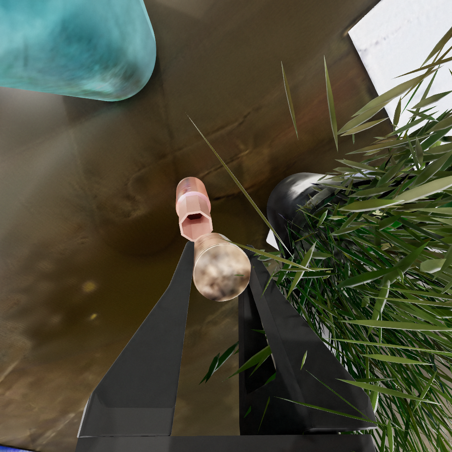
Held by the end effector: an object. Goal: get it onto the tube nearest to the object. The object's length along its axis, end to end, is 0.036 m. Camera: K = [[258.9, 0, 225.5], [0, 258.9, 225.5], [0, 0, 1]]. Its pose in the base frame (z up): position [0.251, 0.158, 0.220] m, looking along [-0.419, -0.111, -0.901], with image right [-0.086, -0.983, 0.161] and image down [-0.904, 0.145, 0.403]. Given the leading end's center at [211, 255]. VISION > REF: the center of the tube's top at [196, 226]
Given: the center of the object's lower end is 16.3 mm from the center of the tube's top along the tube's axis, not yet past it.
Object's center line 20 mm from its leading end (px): [217, 263]
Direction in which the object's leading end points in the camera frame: [-0.19, -0.11, 0.98]
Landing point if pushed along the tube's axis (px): [208, 241]

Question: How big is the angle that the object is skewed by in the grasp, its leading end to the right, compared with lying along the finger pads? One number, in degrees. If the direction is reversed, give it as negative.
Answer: -2

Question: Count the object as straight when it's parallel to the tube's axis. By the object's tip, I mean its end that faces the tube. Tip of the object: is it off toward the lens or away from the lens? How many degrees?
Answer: Away from the lens, 17°

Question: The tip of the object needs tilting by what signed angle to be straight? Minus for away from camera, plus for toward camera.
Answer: +17°

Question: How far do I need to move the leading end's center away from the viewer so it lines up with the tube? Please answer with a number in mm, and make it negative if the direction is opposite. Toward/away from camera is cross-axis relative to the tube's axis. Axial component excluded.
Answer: -11.9

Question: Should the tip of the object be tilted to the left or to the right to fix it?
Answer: The tip should be tilted to the right.

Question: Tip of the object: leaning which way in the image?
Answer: Left

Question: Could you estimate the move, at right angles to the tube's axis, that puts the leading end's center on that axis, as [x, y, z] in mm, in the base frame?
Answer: [11.6, 6.4, 0.0]

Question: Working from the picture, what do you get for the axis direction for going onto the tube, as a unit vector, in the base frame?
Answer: [0.00, 0.00, -1.00]

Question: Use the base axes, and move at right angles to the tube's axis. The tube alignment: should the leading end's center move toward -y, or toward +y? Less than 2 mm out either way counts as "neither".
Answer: +y

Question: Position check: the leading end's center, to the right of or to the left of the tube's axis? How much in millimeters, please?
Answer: 5.9 mm right

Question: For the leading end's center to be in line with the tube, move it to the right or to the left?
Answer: Left
